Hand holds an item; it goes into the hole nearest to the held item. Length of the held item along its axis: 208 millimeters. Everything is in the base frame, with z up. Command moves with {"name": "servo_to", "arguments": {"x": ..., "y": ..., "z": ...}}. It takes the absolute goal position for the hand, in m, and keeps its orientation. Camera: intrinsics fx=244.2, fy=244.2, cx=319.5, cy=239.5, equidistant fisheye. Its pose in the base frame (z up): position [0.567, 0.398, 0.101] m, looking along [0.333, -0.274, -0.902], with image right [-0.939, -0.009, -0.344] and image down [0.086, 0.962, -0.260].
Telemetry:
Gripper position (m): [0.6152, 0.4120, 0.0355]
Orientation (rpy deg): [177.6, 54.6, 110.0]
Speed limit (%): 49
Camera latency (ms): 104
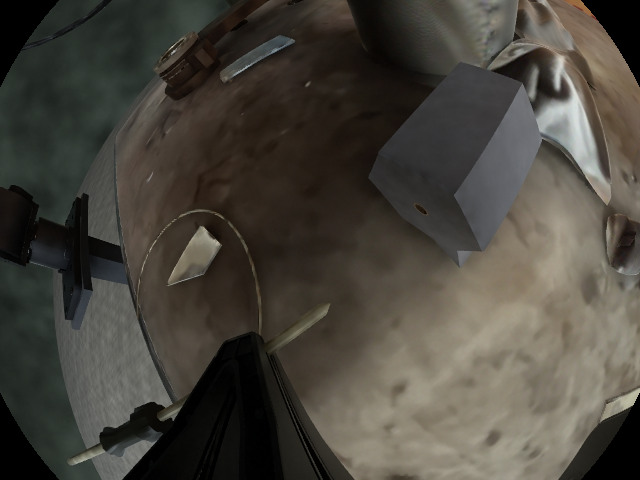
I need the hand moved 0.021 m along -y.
{"name": "servo_to", "arguments": {"x": 0.6152, "y": 0.3910, "z": 0.0355}}

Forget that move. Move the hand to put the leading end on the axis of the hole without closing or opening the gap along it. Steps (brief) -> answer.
Now at [0.6152, 0.4120, 0.0355]
Move by [-0.0013, 0.0013, -0.0036]
x: 0.6152 - 0.0013 = 0.6139
y: 0.4120 + 0.0013 = 0.4133
z: 0.0355 - 0.0036 = 0.0319
=> {"name": "servo_to", "arguments": {"x": 0.6139, "y": 0.4133, "z": 0.0319}}
